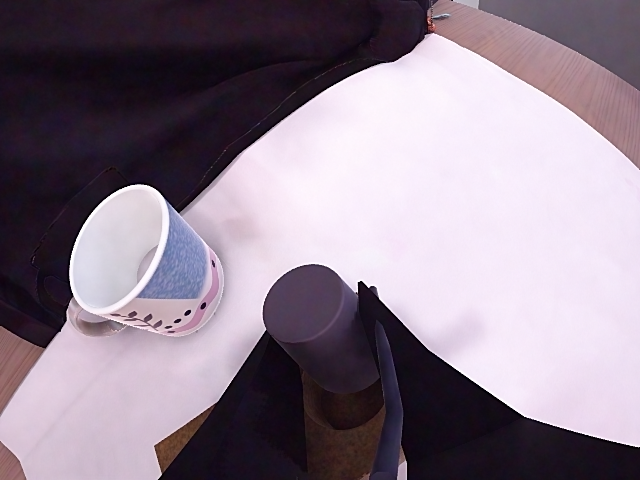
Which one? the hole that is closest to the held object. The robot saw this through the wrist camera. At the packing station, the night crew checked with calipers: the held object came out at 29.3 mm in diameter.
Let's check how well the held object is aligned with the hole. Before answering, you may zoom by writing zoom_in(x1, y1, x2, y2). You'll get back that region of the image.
zoom_in(200, 200, 460, 460)
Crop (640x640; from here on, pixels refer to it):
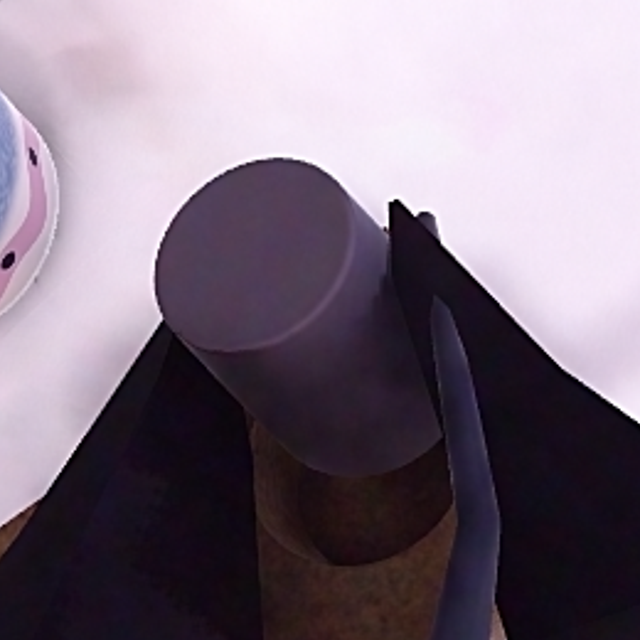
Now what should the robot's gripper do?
Move the held object 0.5 cm left and 0.8 cm down in the image. Then push it straight in.
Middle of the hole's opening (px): (351, 452)
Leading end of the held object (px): (362, 369)
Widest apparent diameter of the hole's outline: 233 px
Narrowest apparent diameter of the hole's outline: 209 px
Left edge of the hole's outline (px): (244, 464)
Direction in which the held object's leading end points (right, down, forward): [0.38, 0.61, 0.69]
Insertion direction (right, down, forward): [0.39, 0.63, 0.67]
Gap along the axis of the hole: 1.1 cm
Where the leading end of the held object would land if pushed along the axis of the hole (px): (386, 395)
